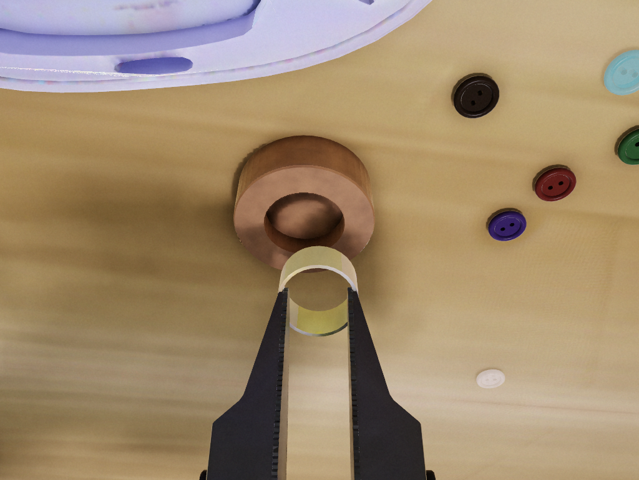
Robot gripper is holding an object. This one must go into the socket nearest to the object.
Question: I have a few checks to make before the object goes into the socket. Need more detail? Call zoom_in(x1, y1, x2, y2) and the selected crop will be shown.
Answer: zoom_in(160, 170, 380, 390)
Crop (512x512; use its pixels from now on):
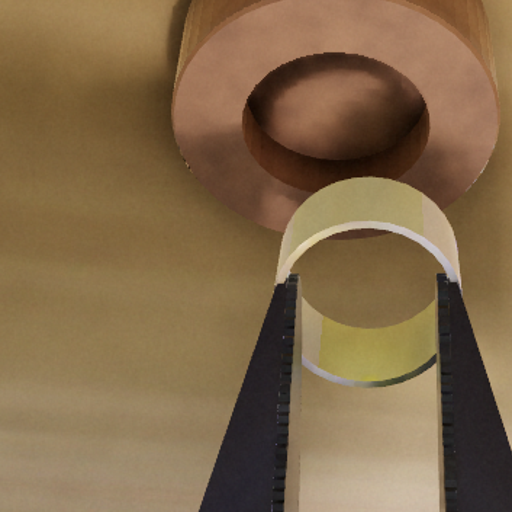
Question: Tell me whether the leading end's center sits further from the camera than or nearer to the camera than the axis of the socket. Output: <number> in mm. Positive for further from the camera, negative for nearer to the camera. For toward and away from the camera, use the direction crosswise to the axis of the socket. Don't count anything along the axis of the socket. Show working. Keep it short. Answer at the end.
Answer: Leading end at (369, 257), socket at (336, 127)
Gap along the axis ≈ 17.0 mm
Pushed straight in, it lands at (368, 154)
Its miss has a component of 26.7 px further from the camera
Scale that way ≈ 6.29 px/mm
Offset = 26.7 / 6.29 = 4.2 mm
Answer: 4.2
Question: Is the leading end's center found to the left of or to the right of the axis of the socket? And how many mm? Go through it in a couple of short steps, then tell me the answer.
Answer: Leading end at (369, 257), socket at (336, 127)
Gap along the axis ≈ 17.0 mm
Pushed straight in, it lands at (368, 154)
Its miss has a component of 32.6 px to the right
Scale that way ≈ 8.38 px/mm
Offset = 32.6 / 8.38 = 3.9 mm
Answer: 3.9 mm right
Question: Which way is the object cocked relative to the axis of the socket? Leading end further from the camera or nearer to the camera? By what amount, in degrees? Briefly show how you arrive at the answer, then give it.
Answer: If it were straight, the object would be seen about 47° from end-on
It's seen about 27° from end-on
Its back end leans 47 - 27 = 20° nearer to the camera, so its leading end points further from the camera
Answer: 20° further
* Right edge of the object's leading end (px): (457, 259)
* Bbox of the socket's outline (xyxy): [242, 52, 429, 195]
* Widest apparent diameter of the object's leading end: 176 px
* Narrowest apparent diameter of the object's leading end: 157 px
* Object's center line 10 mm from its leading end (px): (367, 302)
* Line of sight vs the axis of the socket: 41°
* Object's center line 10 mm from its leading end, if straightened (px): (369, 327)
